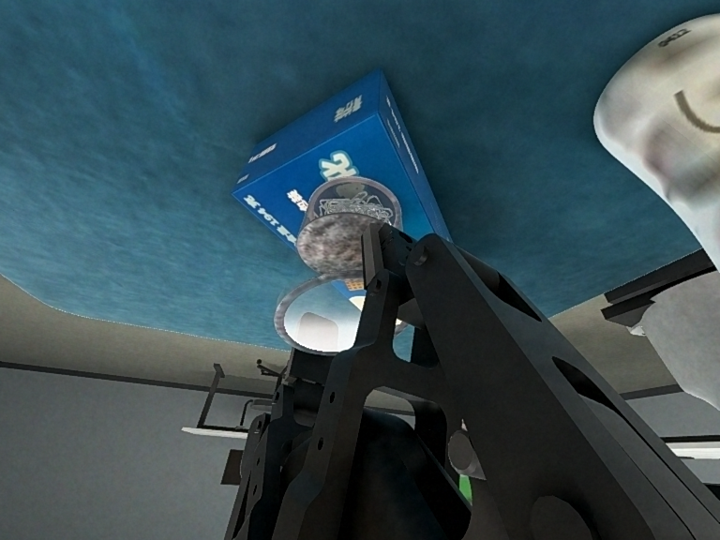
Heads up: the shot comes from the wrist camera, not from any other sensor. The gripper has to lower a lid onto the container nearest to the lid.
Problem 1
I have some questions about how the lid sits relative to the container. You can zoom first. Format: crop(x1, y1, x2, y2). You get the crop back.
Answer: crop(200, 120, 450, 370)
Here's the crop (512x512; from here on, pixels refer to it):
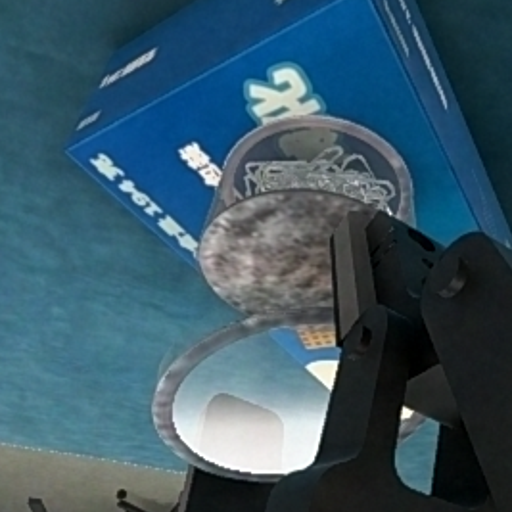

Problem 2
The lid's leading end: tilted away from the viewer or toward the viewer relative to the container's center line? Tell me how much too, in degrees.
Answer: 11° away

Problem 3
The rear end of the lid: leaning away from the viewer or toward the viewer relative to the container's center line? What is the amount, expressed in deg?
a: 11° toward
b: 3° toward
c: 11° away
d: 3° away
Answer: a

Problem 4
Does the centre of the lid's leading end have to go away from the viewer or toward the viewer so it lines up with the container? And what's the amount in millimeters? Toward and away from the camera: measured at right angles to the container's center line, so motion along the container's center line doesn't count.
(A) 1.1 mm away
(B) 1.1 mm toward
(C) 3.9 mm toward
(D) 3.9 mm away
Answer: D

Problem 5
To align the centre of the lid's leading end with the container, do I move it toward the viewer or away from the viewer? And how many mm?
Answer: 3.9 mm away

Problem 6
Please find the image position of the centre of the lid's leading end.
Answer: [298, 387]

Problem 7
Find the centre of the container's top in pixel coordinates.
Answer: [308, 272]

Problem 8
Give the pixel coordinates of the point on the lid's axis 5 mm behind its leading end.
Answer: [301, 406]

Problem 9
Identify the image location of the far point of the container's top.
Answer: [302, 332]

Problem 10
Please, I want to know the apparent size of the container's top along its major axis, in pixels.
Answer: 226

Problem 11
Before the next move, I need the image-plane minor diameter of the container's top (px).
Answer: 142

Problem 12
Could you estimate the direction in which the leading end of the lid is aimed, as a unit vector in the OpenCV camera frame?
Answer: [-0.15, -0.70, 0.70]

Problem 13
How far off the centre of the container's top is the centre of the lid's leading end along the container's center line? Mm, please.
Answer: 35.5 mm

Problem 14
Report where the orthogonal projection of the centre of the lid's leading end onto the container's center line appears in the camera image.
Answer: [295, 395]

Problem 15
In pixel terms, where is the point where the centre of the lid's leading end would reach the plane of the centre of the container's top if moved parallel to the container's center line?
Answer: [311, 263]
